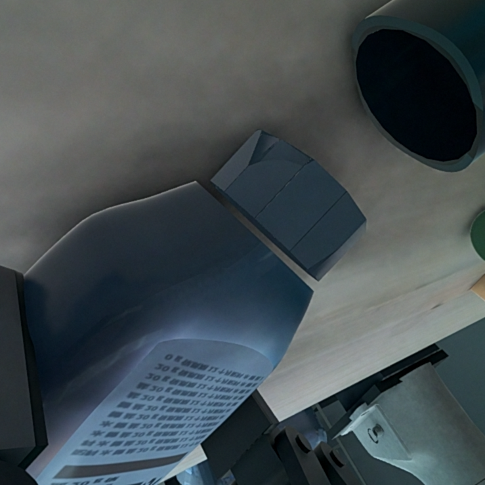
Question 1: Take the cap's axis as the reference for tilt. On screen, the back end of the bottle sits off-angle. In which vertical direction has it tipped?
Down
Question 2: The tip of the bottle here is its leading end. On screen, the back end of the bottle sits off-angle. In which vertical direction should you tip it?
Up
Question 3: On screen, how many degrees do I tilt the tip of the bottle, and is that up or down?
8.7°, down
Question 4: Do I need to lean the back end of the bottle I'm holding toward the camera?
No.
